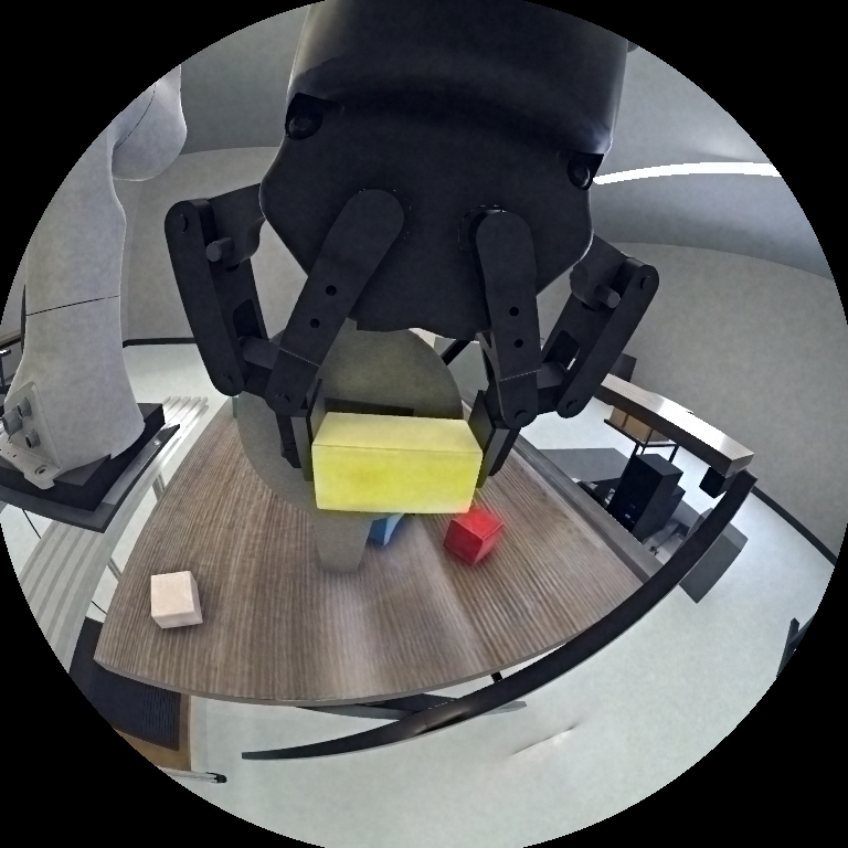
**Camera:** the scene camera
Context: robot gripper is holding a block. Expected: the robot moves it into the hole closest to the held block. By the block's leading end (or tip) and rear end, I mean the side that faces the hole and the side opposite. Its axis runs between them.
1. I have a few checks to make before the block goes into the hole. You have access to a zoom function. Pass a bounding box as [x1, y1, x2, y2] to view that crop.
[200, 230, 600, 630]
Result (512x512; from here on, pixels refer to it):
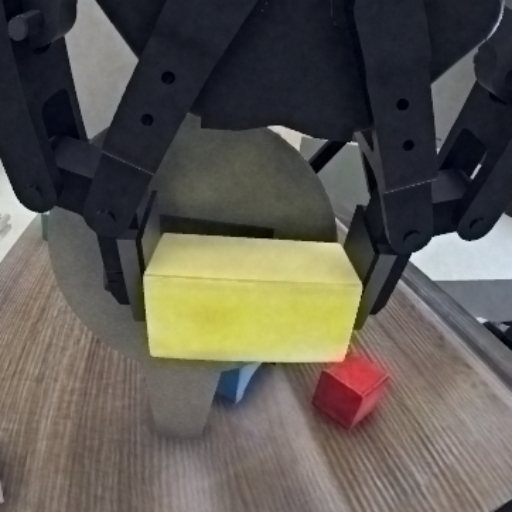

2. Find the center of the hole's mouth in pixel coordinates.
(187, 261)

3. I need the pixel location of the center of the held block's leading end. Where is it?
(249, 274)

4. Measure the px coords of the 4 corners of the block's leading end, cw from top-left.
(162, 231), (340, 241), (326, 311), (165, 304)

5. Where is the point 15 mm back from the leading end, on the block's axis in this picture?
(251, 298)

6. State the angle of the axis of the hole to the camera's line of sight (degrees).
28°

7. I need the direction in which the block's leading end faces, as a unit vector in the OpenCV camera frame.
[-0.13, -0.44, 0.89]

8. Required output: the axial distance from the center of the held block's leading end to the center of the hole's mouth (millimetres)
7.9 mm

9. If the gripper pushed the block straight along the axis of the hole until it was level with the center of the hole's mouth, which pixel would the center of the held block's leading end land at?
(248, 264)

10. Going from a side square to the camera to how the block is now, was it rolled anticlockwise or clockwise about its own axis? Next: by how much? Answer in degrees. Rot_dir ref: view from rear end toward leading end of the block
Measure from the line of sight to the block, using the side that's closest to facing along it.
Clockwise, 9°

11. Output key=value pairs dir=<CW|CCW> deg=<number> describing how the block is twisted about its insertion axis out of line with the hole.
dir=CCW deg=4
